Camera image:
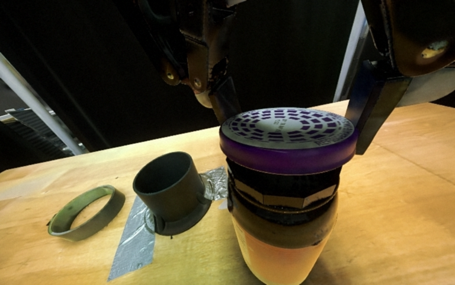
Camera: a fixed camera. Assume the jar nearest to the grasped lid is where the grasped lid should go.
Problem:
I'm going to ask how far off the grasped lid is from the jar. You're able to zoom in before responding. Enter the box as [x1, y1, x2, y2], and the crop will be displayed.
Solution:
[200, 70, 400, 270]
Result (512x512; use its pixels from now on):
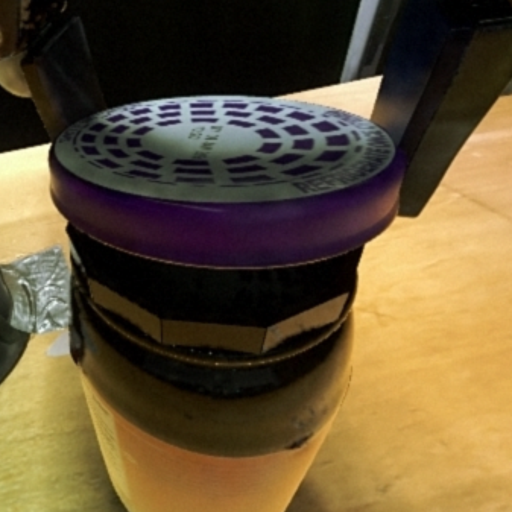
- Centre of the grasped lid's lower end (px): (197, 171)
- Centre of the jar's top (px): (197, 207)
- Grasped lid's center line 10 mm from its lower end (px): (199, 128)
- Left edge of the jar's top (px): (71, 200)
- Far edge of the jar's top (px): (199, 142)
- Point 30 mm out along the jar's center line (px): (202, 75)
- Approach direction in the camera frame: [0.17, 0.82, 0.55]
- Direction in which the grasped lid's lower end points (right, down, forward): [0.12, 0.89, 0.44]
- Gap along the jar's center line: 6.7 mm
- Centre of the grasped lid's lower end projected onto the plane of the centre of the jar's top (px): (196, 195)

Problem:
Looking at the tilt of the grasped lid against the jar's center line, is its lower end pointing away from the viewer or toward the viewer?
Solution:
Toward

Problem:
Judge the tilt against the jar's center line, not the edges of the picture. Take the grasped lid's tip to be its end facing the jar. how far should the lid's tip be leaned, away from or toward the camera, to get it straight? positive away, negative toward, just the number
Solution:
+8°

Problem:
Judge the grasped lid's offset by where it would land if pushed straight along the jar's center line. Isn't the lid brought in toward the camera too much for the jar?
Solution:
No

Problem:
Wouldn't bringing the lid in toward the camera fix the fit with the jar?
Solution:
Yes
